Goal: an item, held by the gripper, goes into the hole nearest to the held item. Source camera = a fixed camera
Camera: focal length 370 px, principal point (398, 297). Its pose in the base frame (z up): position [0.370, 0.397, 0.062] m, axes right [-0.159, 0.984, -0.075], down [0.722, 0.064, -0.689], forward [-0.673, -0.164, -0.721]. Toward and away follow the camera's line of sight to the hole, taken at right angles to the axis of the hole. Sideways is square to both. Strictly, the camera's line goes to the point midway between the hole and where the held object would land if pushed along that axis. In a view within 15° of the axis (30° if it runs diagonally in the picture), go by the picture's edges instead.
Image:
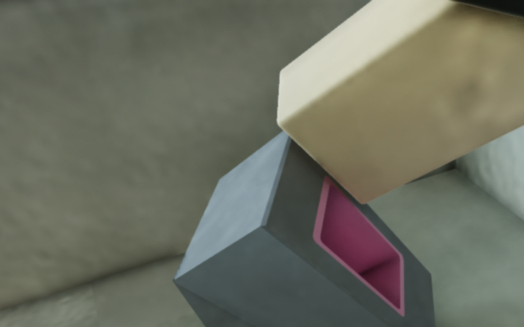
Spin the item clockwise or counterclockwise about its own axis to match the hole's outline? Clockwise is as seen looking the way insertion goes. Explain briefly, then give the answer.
Across its leading end, its midline runs from (275, 95) to (360, 182)
Matched to the hole, that would run from (277, 88) to (360, 189)
So it's rolled about 11° counterclockwise
So: clockwise
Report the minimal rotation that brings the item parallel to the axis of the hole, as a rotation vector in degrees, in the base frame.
[2, 1, -1]
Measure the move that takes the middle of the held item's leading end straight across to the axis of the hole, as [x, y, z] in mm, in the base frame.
[9.4, 10.5, -17.3]
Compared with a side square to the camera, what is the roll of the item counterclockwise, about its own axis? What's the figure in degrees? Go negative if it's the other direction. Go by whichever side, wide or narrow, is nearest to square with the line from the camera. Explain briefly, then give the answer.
Across its leading end, its midline runs from (275, 95) to (360, 182)
Square to the camera, that would run from (284, 81) to (357, 199)
So it's rolled about 32° counterclockwise
So: 32
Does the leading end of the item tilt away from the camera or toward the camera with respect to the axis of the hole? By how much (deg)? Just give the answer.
toward, 2°
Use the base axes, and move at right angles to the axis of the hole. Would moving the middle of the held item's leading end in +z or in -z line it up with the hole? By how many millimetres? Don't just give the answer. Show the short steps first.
Move down in the image ≈ 22.1 mm, along [0.32, 0.48, -0.81]
Move away from the camera ≈ -2.3 mm, along [-0.94, 0.09, -0.32]
z: 22.1 × -0.81 + -2.3 × -0.32 = -17.2 mm
So: -z, 17.2 mm
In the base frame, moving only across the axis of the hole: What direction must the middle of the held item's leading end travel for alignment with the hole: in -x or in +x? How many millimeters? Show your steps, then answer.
Move down in the image ≈ 22.1 mm, along [0.32, 0.48, -0.81]
Move away from the camera ≈ -2.3 mm, along [-0.94, 0.09, -0.32]
x: 22.1 × 0.32 + -2.3 × -0.94 = 9.2 mm
So: +x, 9.2 mm
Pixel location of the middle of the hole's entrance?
(366, 249)
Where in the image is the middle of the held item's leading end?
(323, 144)
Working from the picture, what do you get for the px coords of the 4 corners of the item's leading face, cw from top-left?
(277, 69), (357, 158), (362, 208), (274, 124)
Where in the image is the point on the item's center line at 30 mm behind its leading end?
(463, 54)
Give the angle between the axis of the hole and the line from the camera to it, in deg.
63°
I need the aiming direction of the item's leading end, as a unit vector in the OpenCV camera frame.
[-0.86, 0.34, 0.39]
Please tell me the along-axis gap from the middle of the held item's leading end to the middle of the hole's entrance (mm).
2.4 mm
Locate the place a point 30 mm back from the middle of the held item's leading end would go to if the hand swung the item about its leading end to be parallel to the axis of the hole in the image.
(460, 49)
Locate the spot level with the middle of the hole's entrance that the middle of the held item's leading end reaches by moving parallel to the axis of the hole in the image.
(314, 150)
